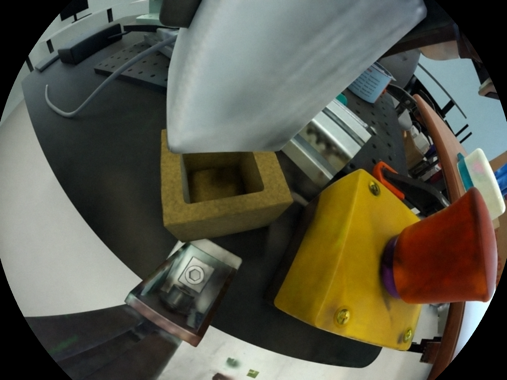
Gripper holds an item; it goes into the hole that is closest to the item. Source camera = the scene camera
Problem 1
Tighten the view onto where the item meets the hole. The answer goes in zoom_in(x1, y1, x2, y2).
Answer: zoom_in(110, 0, 380, 270)
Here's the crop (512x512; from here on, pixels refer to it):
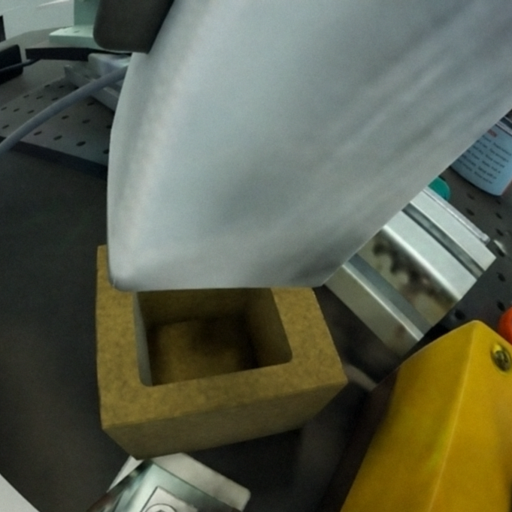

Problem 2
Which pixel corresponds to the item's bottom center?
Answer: (210, 201)

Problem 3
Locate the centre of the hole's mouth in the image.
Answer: (205, 308)

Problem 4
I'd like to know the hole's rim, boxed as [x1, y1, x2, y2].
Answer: [130, 250, 295, 388]

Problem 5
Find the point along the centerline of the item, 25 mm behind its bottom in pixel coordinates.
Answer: (277, 80)

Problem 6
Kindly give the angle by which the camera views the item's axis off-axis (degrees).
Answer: 45°

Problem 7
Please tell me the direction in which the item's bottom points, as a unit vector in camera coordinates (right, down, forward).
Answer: [-0.44, 0.27, 0.86]

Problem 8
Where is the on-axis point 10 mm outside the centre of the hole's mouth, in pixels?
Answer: (207, 283)

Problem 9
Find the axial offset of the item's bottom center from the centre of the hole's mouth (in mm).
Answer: 32.5 mm

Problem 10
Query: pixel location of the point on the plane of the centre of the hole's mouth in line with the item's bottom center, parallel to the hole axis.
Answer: (204, 308)

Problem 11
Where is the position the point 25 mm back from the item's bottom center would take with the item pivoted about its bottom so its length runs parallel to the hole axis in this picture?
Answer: (226, 59)

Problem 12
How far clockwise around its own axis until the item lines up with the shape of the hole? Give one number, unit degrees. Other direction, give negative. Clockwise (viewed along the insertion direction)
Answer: +2

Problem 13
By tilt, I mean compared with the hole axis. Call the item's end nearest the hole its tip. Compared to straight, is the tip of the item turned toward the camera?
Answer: No

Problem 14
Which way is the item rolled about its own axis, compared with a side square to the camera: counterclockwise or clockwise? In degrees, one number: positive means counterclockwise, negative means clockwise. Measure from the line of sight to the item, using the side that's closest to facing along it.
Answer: +27

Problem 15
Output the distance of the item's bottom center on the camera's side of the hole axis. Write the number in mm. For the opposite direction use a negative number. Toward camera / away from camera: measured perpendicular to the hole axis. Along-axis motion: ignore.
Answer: 0.0

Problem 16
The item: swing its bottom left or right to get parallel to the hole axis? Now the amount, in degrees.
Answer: Right, 15°
